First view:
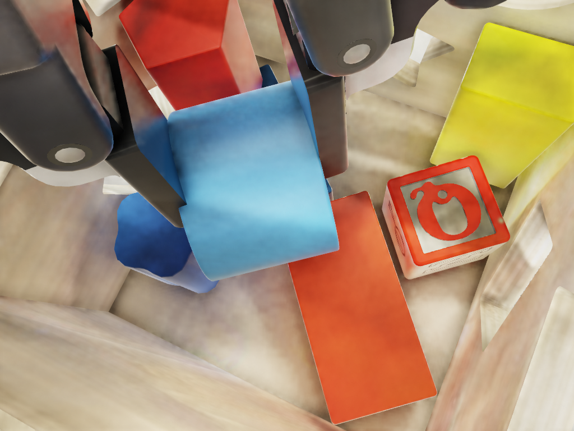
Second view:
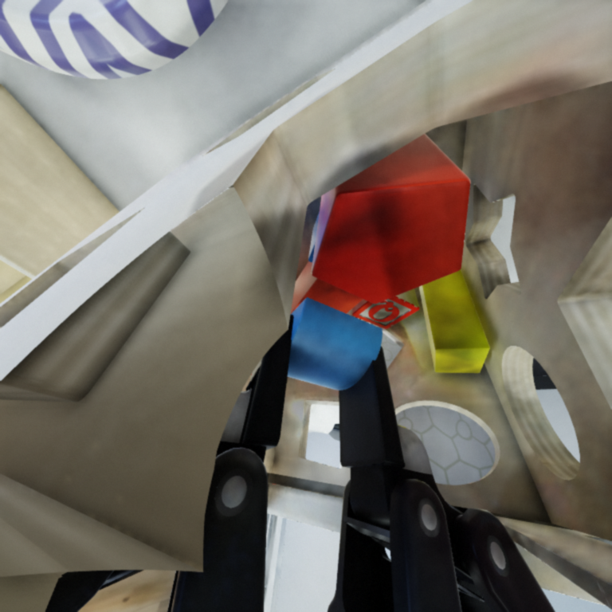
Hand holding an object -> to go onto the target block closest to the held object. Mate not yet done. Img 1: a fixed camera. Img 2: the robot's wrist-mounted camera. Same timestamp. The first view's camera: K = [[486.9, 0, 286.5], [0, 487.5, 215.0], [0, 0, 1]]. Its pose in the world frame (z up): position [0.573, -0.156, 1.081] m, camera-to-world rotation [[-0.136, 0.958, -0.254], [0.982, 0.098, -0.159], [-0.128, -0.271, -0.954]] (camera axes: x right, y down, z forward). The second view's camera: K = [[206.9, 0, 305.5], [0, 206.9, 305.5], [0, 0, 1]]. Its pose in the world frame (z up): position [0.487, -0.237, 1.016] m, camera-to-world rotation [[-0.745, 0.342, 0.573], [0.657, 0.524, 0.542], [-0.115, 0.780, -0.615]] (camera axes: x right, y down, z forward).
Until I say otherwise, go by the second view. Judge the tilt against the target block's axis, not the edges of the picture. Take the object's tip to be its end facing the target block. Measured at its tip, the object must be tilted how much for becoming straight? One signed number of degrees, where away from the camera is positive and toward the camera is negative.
+4°

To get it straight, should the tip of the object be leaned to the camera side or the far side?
Lean it 4° to the far side.

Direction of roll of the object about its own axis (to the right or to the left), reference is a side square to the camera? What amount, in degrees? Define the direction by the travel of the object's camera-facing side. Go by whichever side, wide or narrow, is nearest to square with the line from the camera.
Right, 27 degrees

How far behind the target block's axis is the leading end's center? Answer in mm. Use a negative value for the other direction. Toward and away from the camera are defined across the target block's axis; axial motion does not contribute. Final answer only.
-33

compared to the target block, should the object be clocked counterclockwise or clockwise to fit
counterclockwise

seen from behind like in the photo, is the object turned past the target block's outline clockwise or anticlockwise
clockwise

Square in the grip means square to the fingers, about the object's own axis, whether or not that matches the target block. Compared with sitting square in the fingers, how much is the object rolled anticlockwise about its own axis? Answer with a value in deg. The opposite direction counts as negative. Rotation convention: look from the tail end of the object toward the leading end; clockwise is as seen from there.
-4
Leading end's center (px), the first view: [255, 180]
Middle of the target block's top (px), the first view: [351, 300]
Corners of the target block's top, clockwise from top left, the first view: [273, 217], [368, 188], [440, 396], [331, 426]
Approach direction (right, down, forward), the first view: [0.13, 0.27, 0.95]
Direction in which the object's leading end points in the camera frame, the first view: [0.10, 0.22, 0.97]
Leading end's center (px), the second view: [315, 336]
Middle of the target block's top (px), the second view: [318, 313]
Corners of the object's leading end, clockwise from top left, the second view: [306, 296], [383, 329], [321, 359], [264, 341]
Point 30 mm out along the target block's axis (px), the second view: [314, 357]
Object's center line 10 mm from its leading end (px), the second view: [312, 360]
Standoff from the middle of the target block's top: 36 mm
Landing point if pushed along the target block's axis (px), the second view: [321, 274]
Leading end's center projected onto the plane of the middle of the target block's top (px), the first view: [277, 220]
